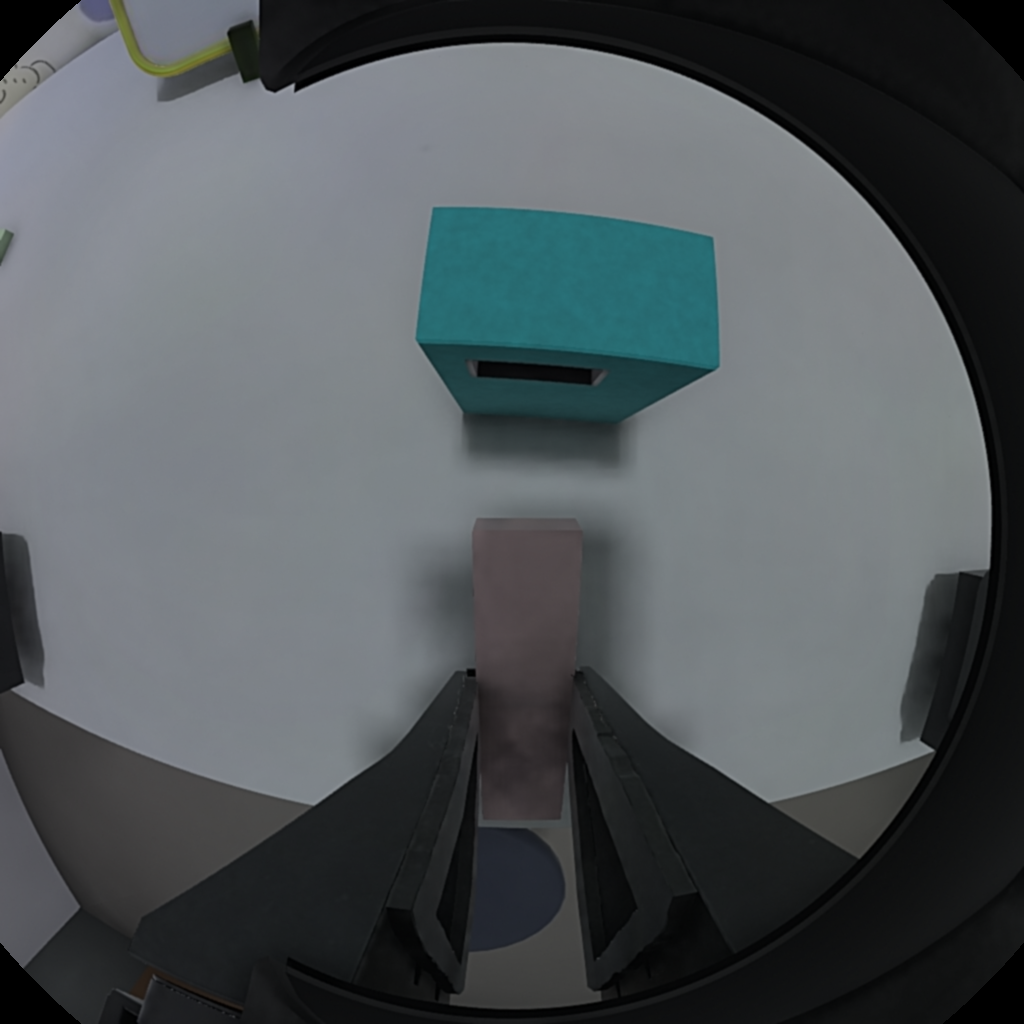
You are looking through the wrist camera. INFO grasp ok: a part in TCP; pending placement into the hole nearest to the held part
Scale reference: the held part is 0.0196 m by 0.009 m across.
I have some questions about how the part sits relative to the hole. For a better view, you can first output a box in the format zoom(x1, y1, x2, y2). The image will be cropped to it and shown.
zoom(260, 300, 890, 930)
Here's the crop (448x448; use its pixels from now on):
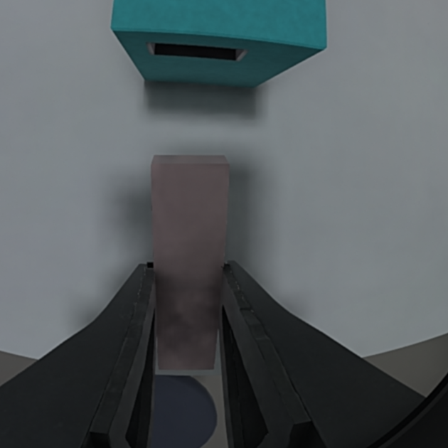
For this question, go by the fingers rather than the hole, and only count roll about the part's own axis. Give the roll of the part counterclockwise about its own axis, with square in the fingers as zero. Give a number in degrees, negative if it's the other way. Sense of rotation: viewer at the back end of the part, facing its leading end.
1
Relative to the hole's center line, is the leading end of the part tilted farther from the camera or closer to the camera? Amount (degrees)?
9° closer
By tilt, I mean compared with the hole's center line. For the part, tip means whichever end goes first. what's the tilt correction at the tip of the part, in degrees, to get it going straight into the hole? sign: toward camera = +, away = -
-9°
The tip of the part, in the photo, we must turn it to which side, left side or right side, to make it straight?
right
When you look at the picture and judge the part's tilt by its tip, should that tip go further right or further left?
The tip should go further right.
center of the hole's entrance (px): (196, 51)
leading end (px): (189, 159)
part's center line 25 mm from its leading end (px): (188, 243)
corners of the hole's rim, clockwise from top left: (150, 43), (244, 50), (235, 60), (153, 54)
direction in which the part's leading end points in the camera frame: [0.00, -0.98, -0.22]
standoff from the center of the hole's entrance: 28.1 mm
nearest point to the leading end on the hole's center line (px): (189, 159)
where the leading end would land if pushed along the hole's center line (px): (196, 52)
